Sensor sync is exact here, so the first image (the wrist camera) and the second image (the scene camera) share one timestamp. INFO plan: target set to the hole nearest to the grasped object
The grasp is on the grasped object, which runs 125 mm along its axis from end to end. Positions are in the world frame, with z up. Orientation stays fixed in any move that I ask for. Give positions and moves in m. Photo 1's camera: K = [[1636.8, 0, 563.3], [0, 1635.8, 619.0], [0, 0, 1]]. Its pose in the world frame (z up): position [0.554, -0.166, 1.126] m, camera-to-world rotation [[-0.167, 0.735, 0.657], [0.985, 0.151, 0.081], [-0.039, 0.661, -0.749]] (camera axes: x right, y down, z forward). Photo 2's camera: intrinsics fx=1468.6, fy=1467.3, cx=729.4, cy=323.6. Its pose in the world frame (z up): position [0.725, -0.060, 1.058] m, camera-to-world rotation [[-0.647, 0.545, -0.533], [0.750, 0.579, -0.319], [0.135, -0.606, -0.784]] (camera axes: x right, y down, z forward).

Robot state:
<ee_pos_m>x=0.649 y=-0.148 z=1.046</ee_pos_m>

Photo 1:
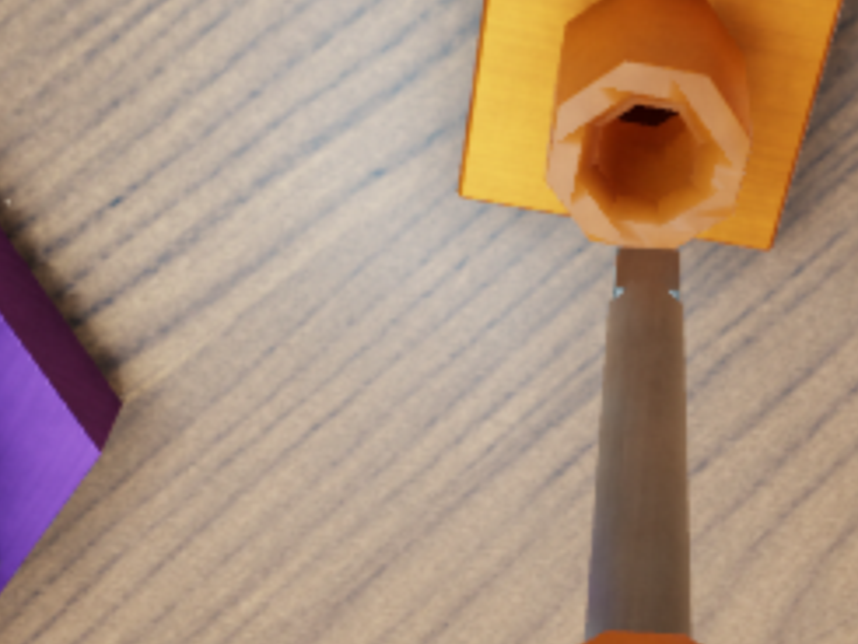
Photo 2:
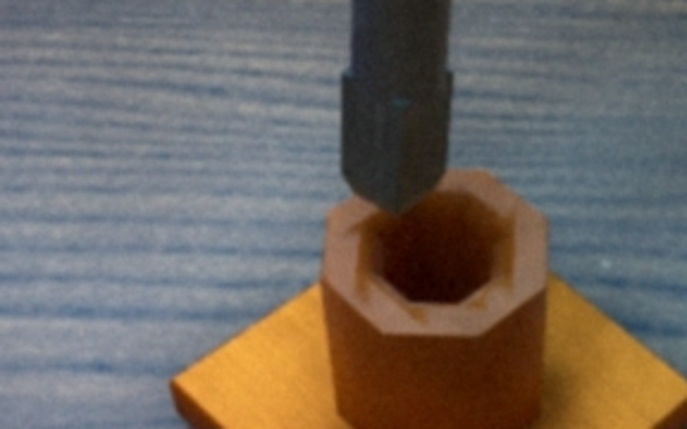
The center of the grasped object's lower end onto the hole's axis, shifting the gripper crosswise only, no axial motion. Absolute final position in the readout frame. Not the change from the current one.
x=0.642 y=-0.149 z=1.046
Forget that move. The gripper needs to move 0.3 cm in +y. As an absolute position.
x=0.649 y=-0.145 z=1.046
